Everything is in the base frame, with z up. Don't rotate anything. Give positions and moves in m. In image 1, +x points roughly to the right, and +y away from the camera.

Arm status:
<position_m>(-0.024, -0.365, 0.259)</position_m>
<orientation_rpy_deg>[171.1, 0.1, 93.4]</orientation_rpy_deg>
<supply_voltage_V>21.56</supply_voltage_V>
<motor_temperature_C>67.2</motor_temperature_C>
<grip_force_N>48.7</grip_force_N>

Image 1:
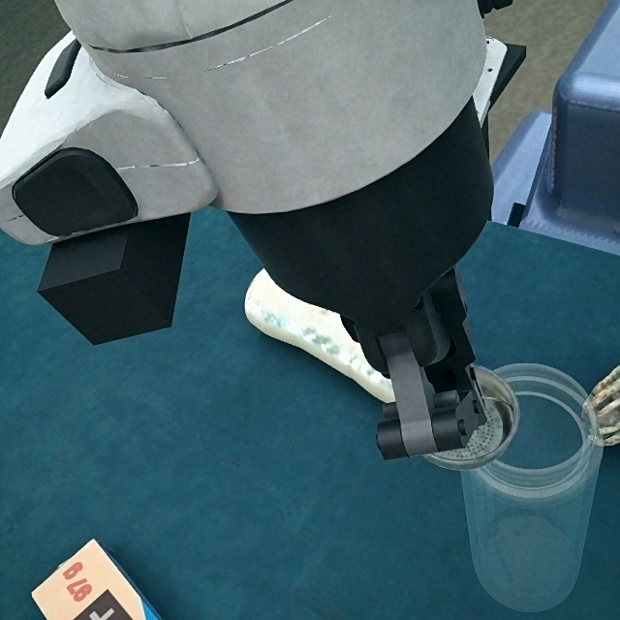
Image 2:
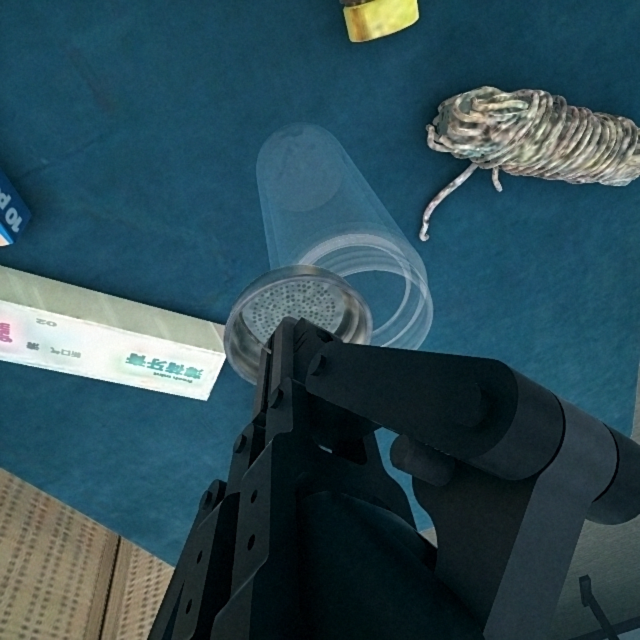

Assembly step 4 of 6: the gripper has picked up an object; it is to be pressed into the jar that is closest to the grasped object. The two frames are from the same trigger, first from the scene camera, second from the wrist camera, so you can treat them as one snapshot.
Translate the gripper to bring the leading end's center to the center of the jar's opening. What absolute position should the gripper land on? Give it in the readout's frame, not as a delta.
(0.006, -0.358, 0.256)
